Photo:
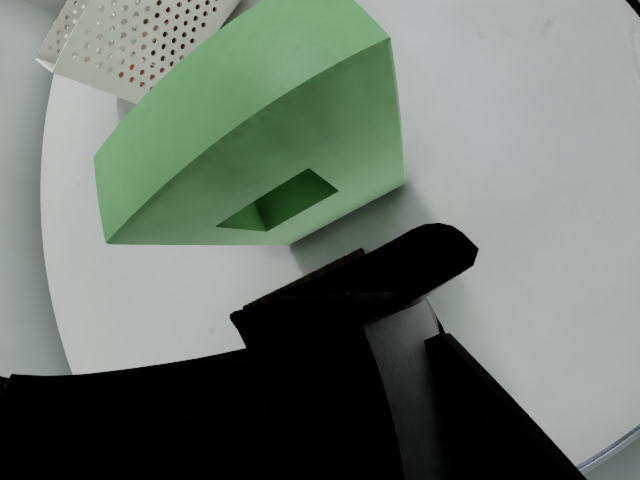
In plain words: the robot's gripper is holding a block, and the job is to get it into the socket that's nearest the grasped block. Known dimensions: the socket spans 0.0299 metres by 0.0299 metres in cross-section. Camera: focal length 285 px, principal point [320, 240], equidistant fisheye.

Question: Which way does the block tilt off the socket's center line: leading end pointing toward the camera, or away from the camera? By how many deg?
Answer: 0 degrees

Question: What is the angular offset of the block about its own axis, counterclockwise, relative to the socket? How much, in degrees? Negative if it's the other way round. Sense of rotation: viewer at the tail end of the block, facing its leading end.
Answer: -5

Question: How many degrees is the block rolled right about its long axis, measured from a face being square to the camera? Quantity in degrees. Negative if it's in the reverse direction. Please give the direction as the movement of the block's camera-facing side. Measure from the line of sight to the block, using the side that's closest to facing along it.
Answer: -14

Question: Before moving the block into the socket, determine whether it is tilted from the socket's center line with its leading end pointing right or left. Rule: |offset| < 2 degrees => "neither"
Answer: neither

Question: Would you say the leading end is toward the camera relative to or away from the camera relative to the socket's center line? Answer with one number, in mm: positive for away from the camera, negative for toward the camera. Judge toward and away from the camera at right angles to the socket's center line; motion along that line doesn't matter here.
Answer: -9

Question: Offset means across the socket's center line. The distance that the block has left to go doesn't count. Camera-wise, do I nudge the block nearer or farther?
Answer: farther
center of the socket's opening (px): [283, 206]
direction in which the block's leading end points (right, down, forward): [-0.44, -0.89, 0.15]

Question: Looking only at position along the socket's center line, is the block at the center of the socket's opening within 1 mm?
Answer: no
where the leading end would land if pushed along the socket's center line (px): [279, 197]
